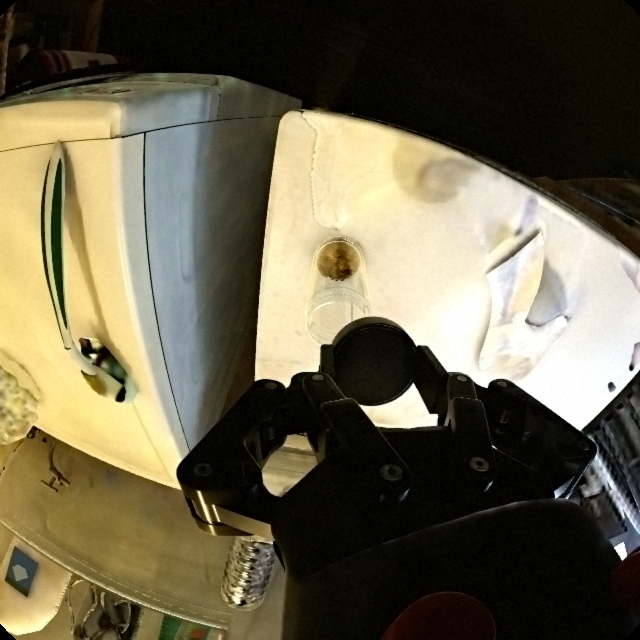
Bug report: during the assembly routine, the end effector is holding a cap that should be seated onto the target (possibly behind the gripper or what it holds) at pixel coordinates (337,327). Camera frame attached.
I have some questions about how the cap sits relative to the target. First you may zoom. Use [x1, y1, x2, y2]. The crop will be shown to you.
[280, 240, 520, 480]
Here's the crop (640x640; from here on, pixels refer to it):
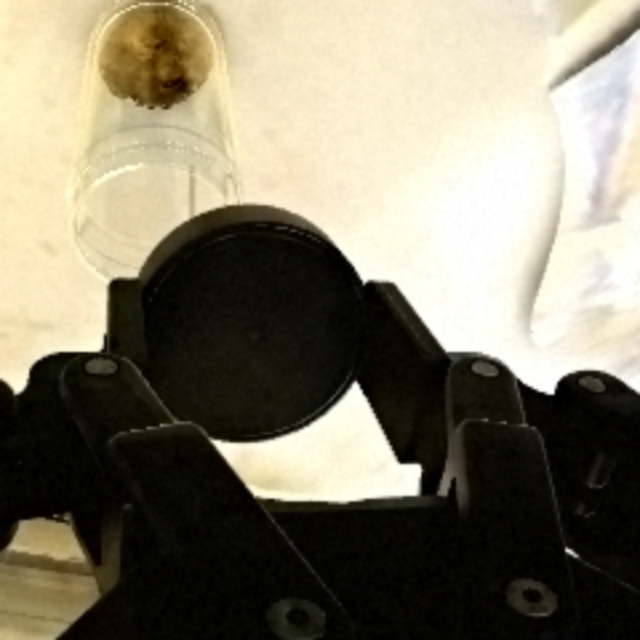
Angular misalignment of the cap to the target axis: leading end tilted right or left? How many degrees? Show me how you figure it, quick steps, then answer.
Leading end at (244, 313)
10 mm back along its center line: (251, 332)
If it were straight, that would be at (246, 347)
The difference has a component of 4.4 px right
At about 4.79 px/mm, that's 4.4 / 4.79 = 0.9 mm
Its tail end leans asin(0.9 / 10) = 5° that way, so its leading end points left
So: left, 5°
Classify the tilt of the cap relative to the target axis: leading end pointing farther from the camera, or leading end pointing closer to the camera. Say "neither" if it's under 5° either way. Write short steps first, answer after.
Leading end at (244, 313)
10 mm back along its center line: (251, 332)
If it were straight, that would be at (246, 347)
The difference has a component of 12.3 px closer to the camera
At about 3.28 px/mm, that's 12.3 / 3.28 = 3.8 mm
Its tail end leans asin(3.8 / 10) = 22° that way, so its leading end points farther from the camera
So: farther
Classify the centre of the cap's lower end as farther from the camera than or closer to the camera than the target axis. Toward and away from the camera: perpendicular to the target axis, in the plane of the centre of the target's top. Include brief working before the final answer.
Leading end at (244, 313), target at (154, 233)
Gap along the axis ≈ 32.4 mm
Pushed straight on, it lands at (236, 221)
Its miss has a component of 10.6 px closer to the camera
Scale that way ≈ 3.12 px/mm
Offset = 10.6 / 3.12 = 3.4 mm
So: closer
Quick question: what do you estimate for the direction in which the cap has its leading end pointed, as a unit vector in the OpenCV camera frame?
[0.01, -0.27, 0.96]
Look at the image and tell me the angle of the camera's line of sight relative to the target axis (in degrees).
39°
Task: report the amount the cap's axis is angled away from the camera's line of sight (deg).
25°
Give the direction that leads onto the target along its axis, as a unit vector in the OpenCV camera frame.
[0.07, -0.62, 0.78]
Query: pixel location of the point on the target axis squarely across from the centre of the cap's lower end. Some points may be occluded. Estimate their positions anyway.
(150, 326)
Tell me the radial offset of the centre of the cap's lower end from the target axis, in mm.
20.8 mm
